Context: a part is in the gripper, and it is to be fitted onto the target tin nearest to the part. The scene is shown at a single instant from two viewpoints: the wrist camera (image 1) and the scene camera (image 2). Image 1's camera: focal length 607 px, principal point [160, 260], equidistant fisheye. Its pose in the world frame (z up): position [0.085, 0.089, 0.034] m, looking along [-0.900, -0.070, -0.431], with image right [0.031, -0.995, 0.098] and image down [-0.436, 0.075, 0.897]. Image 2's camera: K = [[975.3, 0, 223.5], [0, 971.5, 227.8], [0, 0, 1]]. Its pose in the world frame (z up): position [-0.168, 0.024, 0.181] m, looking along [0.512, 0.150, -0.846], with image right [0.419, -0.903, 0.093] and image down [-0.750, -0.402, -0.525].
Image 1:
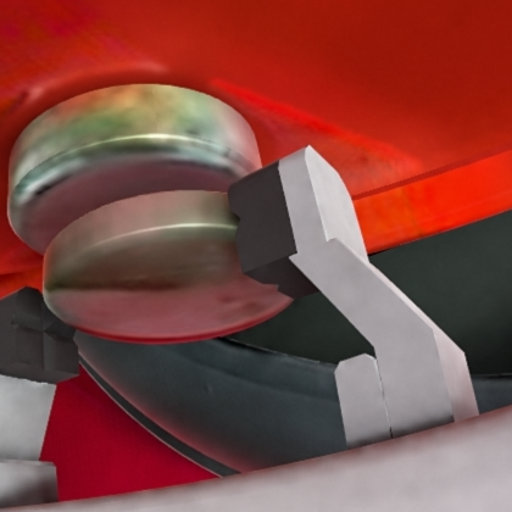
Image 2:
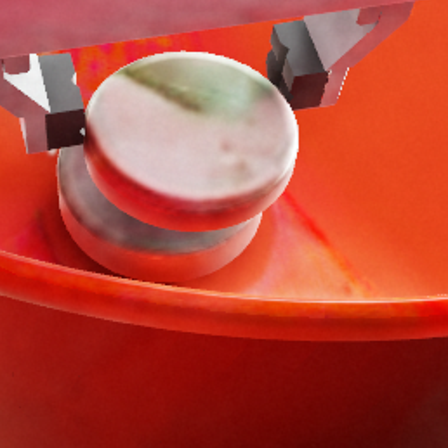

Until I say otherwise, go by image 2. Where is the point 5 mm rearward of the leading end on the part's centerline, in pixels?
[191, 134]

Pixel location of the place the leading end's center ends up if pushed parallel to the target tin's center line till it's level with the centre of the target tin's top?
[187, 173]

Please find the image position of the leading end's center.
[190, 147]

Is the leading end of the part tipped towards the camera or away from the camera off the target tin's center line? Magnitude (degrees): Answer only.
towards, 2.8 degrees

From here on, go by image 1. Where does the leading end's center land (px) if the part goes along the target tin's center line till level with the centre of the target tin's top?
[168, 214]

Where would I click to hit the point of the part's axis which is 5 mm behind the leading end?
[175, 283]

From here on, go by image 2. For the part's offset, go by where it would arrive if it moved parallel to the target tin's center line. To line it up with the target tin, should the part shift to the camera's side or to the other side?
the other side

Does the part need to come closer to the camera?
No.

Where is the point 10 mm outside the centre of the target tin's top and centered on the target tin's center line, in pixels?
[165, 143]

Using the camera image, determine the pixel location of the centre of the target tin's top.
[164, 166]

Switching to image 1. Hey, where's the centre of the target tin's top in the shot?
[138, 218]

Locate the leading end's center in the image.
[173, 261]

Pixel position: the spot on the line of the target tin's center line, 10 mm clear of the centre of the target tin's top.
[142, 259]

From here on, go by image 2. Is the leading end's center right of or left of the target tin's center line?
right
